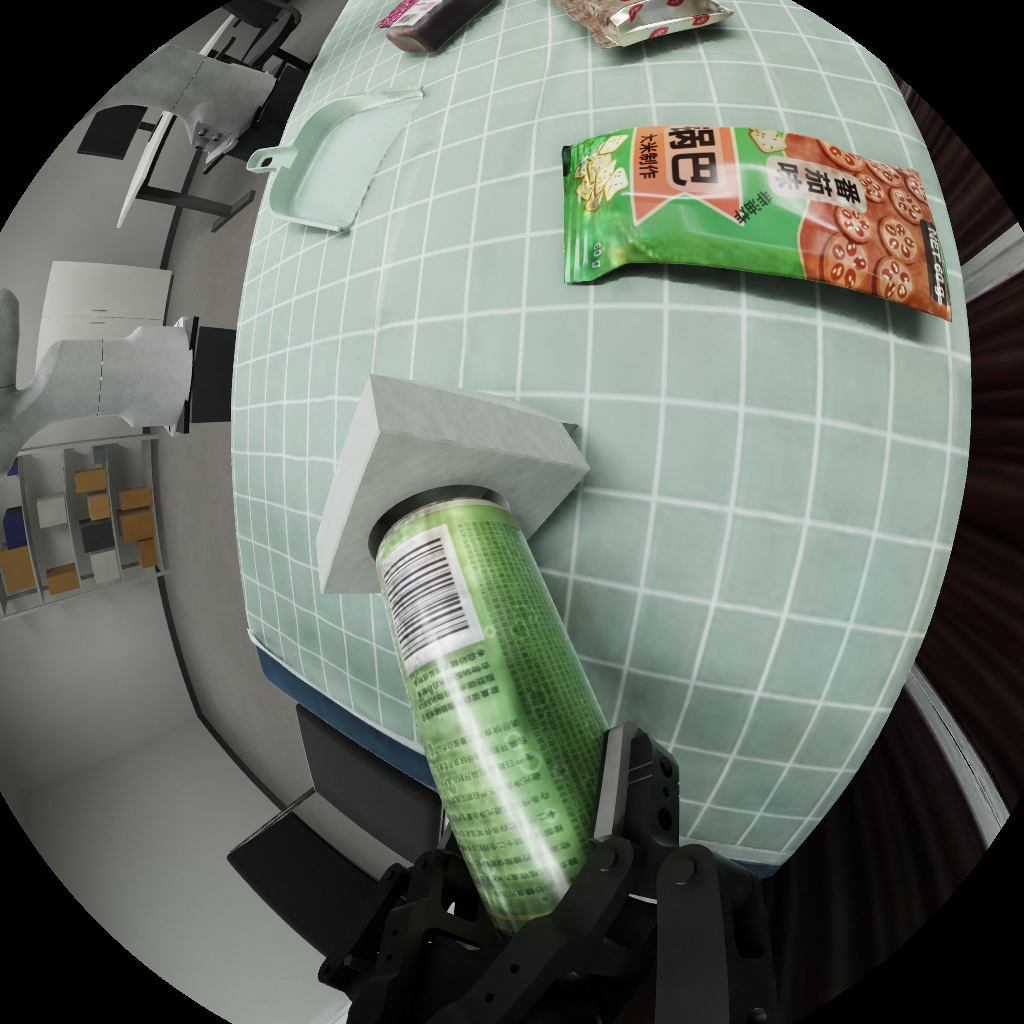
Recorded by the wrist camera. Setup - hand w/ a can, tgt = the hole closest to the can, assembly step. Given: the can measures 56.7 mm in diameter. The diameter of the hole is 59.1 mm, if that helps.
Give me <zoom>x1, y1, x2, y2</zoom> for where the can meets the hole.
<zoom>150, 350, 710, 910</zoom>
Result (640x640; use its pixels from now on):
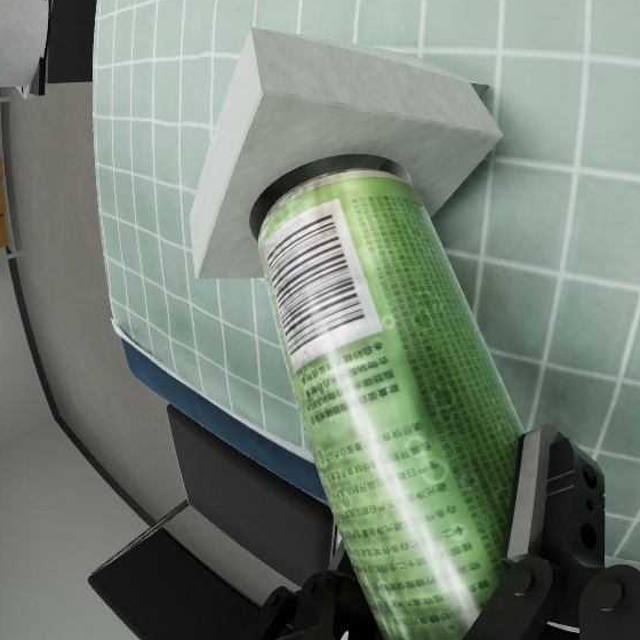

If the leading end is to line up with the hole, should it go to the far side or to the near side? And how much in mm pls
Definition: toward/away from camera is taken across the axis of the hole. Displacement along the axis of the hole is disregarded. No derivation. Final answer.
3 mm to the far side

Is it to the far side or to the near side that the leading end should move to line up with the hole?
far side
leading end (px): (337, 217)
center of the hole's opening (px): (333, 211)
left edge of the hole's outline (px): (253, 236)
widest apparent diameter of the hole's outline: 168 px
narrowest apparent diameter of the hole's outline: 94 px
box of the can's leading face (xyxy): [260, 165, 410, 257]
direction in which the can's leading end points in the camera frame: [-0.34, -0.78, 0.53]
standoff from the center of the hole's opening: 4 mm
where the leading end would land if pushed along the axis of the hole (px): (334, 206)
